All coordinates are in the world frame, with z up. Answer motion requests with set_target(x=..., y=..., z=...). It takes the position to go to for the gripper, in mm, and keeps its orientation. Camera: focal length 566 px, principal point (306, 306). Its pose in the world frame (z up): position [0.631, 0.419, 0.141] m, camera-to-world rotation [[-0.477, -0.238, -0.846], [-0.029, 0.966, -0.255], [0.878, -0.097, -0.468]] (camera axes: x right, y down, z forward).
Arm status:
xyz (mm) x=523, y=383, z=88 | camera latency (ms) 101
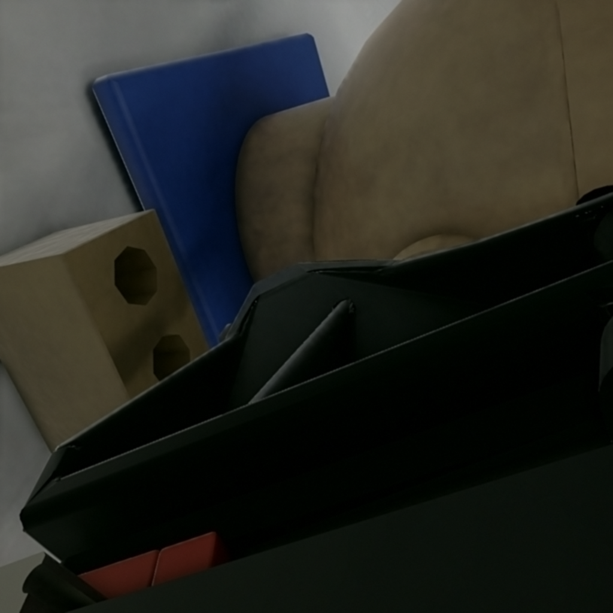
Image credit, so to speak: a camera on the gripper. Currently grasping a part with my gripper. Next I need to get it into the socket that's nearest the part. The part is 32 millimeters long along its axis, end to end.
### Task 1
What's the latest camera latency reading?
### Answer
101 ms
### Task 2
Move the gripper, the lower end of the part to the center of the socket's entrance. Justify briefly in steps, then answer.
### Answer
Now at x=523, y=383, z=88
Move by x=3, y=5, z=-12
x: 523 + 3 = 526
y: 383 + 5 = 388
z: 88 - 12 = 76
=> set_target(x=526, y=388, z=76)
